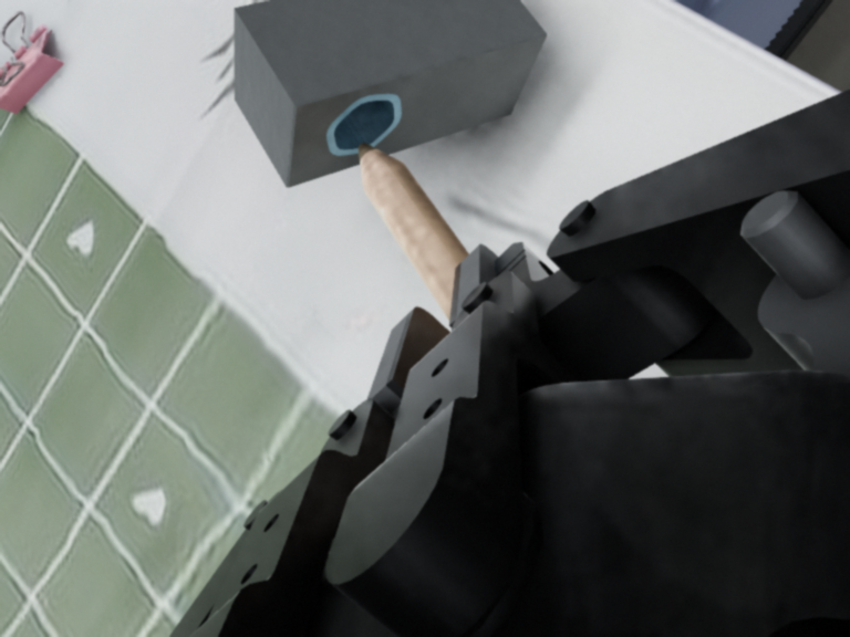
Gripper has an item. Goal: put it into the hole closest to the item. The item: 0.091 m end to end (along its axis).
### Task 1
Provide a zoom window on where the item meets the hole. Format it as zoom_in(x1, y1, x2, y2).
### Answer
zoom_in(250, 80, 500, 330)
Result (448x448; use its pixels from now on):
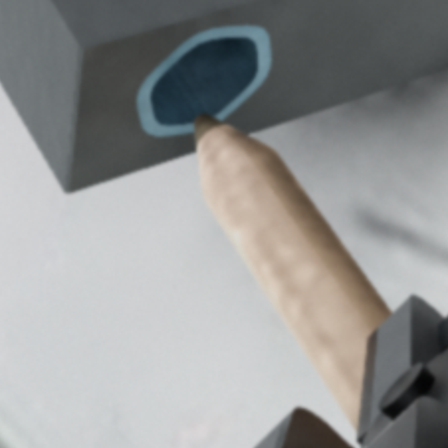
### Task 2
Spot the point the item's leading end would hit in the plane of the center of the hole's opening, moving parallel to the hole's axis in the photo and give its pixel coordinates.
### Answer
(191, 104)
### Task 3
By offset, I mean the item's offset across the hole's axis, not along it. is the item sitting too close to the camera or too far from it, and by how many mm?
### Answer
too far from the camera, 2.5 mm
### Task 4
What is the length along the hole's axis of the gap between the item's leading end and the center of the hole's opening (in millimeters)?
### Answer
3.2
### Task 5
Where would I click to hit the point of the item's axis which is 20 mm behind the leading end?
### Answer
(266, 214)
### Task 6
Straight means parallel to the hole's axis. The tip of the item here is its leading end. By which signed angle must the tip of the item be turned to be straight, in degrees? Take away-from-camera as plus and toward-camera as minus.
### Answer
-13°
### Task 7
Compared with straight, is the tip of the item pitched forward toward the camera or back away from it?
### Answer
The tip is pitched back away from the camera.
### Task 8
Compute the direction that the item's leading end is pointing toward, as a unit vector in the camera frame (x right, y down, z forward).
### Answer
[-0.46, -0.73, 0.51]
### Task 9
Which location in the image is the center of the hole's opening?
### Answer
(205, 82)
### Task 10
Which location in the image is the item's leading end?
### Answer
(201, 120)
